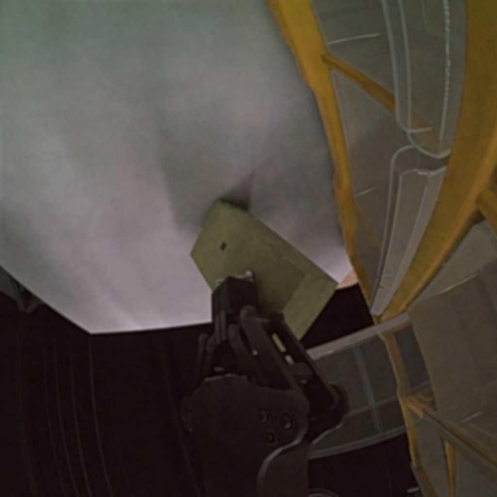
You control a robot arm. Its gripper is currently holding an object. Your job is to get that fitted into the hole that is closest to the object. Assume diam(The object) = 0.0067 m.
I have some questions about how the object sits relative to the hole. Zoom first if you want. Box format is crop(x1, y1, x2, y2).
crop(190, 240, 290, 340)
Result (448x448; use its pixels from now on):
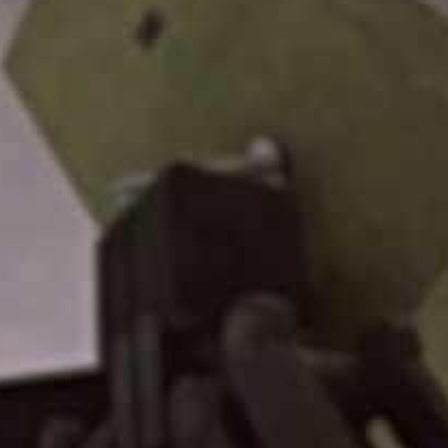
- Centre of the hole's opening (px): (271, 172)
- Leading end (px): (265, 166)
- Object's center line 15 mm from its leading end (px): (172, 184)
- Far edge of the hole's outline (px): (251, 169)
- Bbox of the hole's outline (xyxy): [251, 142, 292, 203]
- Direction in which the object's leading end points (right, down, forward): [0.72, -0.06, 0.69]
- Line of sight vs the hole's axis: 49°

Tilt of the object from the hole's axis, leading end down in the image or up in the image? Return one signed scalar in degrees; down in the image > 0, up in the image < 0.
-16

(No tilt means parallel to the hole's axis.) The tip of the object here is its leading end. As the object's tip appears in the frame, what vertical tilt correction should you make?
Tip tilted down

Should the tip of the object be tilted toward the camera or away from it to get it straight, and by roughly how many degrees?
Toward the camera, 4°

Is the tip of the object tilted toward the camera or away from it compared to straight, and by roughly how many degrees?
Away from the camera, 4°

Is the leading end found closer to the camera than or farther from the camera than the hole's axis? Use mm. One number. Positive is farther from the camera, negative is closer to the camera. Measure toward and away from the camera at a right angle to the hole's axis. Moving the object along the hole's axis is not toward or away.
-2.3

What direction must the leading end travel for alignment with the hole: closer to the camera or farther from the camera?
Farther
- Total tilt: 16°
